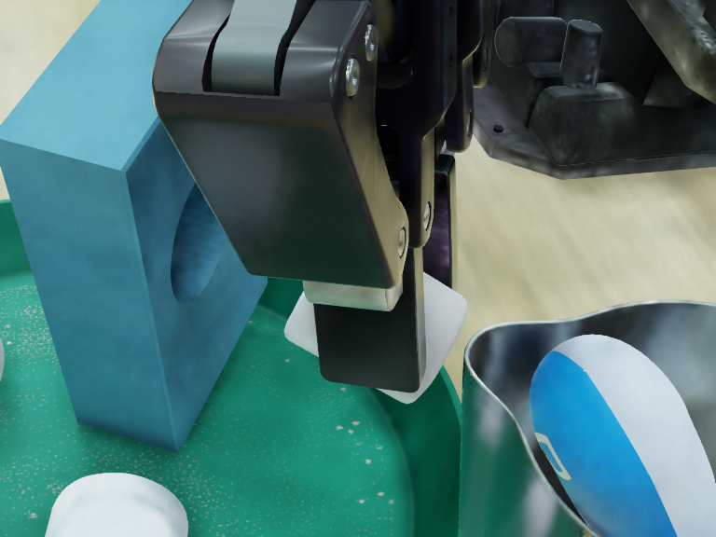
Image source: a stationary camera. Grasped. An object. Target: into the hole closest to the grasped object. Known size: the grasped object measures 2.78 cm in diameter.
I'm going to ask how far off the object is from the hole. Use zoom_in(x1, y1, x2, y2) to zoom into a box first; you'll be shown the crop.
zoom_in(100, 40, 480, 420)
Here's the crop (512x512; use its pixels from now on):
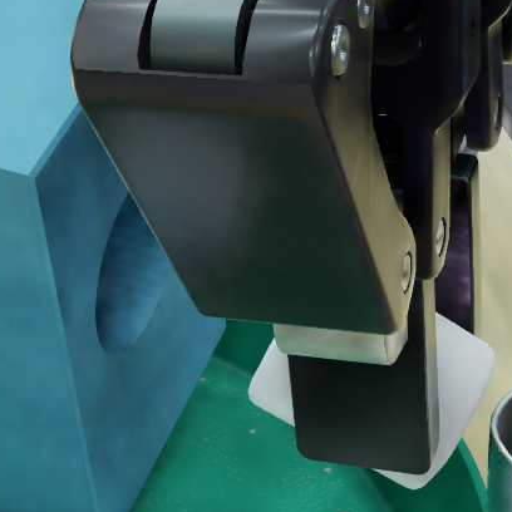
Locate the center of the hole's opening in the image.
(138, 260)
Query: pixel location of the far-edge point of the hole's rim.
(169, 269)
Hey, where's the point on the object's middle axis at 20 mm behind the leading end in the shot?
(392, 383)
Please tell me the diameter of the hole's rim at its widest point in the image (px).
197
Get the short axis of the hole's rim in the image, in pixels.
67
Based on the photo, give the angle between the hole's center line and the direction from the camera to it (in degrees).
70.2
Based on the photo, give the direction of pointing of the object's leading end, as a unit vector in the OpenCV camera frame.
[-0.86, -0.50, -0.06]
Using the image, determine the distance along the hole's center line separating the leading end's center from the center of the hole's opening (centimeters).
2.4
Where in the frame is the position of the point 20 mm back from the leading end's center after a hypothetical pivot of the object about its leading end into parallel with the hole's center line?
(403, 354)
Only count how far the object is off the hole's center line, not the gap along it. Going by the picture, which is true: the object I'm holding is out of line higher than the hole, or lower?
lower
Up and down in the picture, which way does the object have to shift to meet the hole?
Up
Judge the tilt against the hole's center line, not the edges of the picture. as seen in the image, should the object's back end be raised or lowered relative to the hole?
it should be raised.
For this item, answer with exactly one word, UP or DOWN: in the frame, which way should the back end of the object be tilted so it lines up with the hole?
UP
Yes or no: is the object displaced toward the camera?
No
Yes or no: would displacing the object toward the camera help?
Yes
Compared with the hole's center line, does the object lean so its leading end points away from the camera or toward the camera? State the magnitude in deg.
16.0 degrees toward
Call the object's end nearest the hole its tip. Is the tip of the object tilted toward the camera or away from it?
toward
